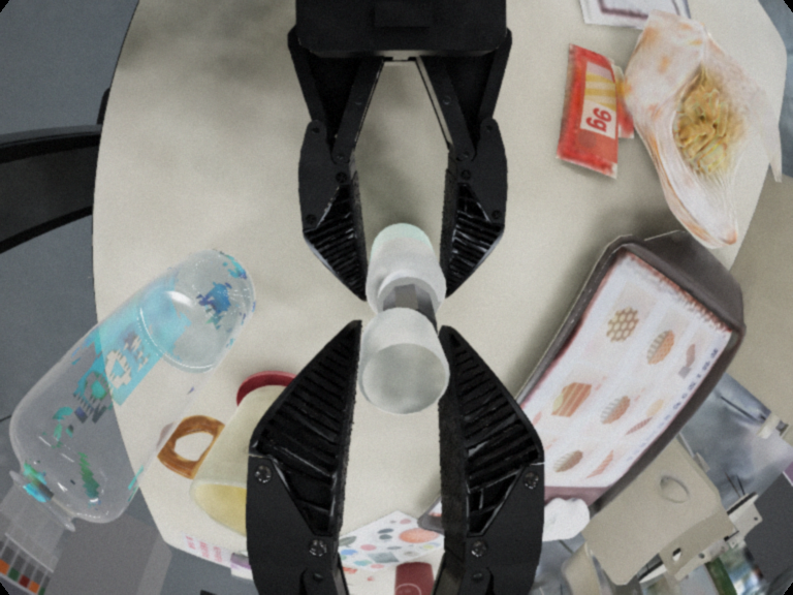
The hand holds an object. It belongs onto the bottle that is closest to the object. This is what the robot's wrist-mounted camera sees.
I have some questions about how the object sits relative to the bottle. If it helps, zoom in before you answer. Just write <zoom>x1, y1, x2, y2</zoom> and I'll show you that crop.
<zoom>310, 280, 480, 450</zoom>
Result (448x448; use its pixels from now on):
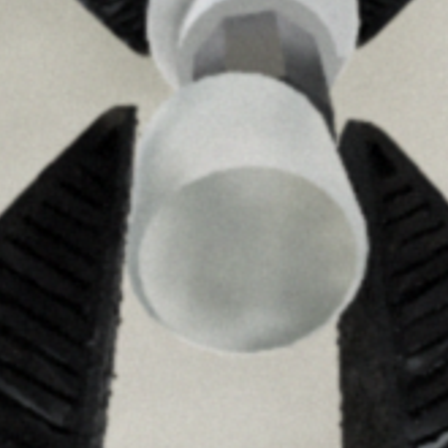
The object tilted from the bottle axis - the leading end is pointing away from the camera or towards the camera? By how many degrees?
8° away
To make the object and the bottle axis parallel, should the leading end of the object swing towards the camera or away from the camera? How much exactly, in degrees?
8° towards
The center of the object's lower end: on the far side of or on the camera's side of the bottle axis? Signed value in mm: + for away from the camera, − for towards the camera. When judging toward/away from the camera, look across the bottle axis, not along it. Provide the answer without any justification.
-0.5
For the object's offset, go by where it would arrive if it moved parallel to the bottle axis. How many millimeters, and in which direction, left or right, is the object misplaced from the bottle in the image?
4.4 mm, left
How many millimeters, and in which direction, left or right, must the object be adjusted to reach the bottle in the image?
4.4 mm, right
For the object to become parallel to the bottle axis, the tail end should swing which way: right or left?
Left
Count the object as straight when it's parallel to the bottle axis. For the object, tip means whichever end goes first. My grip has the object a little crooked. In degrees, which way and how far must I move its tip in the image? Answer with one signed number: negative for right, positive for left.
-2°
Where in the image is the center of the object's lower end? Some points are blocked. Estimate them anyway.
[236, 166]
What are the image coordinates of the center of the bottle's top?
[265, 142]
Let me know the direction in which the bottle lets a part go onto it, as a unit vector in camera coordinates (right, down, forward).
[-0.02, -0.42, 0.91]
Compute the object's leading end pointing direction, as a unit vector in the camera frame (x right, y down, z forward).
[-0.04, -0.29, 0.96]
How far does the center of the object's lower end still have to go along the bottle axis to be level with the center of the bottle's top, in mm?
6.2 mm
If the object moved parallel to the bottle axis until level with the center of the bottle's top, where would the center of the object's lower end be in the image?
[234, 142]
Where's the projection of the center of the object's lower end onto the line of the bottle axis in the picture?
[268, 166]
